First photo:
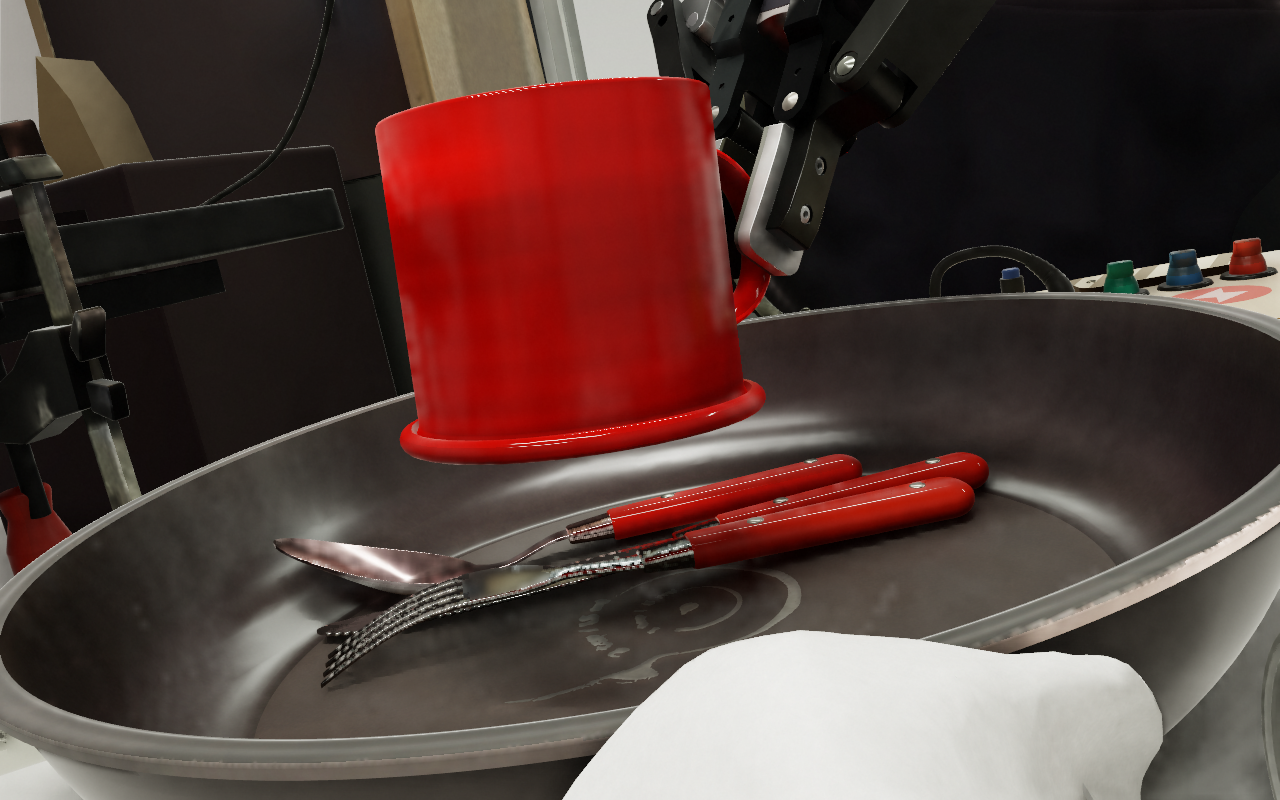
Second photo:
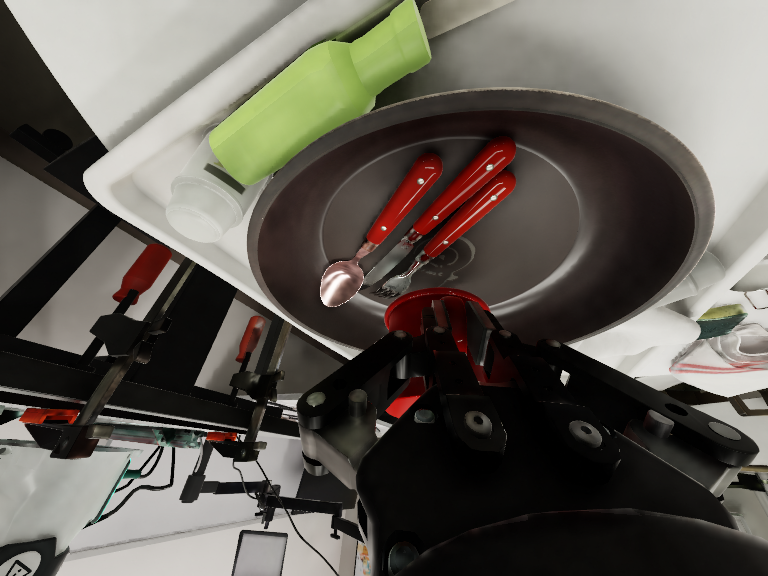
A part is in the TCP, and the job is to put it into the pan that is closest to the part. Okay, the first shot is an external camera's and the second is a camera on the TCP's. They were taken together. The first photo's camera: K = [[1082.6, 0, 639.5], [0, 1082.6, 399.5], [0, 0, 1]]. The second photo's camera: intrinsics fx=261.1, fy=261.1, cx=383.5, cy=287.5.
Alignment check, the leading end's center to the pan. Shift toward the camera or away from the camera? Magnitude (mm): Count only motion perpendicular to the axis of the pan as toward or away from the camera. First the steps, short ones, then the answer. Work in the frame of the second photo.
The second photo: leading end at (435, 317), pan at (441, 304)
The first photo: leading end at (586, 426), pan at (638, 431)
Let g be the gap along the axis, d the offset away from the second photo's camera, and s the offset to the right in the second photo
s ≈ -5.0 mm
In the second photo it looks 11.3 mm out along the axis: 0.87 g + 0.5 d + 0.01 s = 11.3
In the first photo it looks 3.8 mm out along the axis: 0.97 g - 0.17 d - 0.15 s = 3.8
Solving: g = 5.5 mm, d = 13.2 mm
So: Toward, 13.2 mm
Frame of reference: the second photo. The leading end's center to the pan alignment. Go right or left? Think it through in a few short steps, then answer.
Leading end at (435, 317), pan at (441, 304)
Gap along the axis ≈ 5.4 mm
Pushed straight in, it lands at (435, 312)
Its miss has a component of 5.8 px left
Scale that way ≈ 1.16 px/mm
Offset = 5.8 / 1.16 = 5.0 mm
So: Right
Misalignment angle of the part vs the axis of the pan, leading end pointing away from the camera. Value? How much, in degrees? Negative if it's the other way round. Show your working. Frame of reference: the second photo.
Leading end at (435, 317)
10 mm back along its center line: (436, 327)
If it were straight, that would be at (436, 327)
The difference has a component of 0.4 px toward the camera
At about 0.49 px/mm, that's 0.4 / 0.49 = 0.8 mm
Its rear end leans asin(0.8 / 10) = 5° that way, so its leading end points away from the camera
So: 5
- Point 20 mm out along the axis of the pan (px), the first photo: (623, 356)
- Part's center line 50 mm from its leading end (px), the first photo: (559, 228)
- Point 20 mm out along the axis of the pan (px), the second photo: (442, 326)
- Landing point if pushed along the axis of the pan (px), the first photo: (590, 446)
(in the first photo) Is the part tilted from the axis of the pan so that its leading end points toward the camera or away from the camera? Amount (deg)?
Toward, 3°
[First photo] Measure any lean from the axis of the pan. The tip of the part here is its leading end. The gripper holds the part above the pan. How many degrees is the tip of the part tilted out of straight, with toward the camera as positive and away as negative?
+3°
